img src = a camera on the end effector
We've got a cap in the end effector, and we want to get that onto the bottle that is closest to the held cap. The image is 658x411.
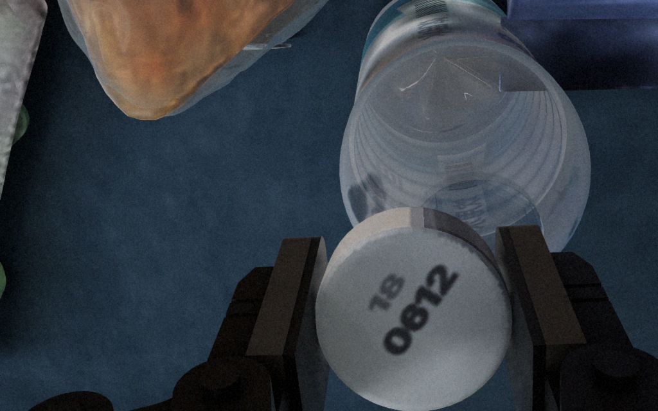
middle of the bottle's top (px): (482, 273)
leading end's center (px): (412, 290)
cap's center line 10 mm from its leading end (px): (412, 310)
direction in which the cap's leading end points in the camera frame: [0.11, -0.21, 0.97]
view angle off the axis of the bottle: 31.8 degrees
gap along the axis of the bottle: 5.8 mm
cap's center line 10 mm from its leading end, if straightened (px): (413, 323)
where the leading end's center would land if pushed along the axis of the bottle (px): (411, 273)

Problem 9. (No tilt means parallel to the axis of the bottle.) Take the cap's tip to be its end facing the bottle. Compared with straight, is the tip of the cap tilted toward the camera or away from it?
The tip is tilted 13.9° away from the camera.

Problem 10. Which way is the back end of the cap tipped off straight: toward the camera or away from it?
The back end is tipped toward the camera.

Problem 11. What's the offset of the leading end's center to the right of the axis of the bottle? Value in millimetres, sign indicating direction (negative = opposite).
-12.5

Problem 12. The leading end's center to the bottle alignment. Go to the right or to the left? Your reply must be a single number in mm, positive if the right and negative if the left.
12.5

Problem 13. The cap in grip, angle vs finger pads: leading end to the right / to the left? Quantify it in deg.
right, 0.3 degrees
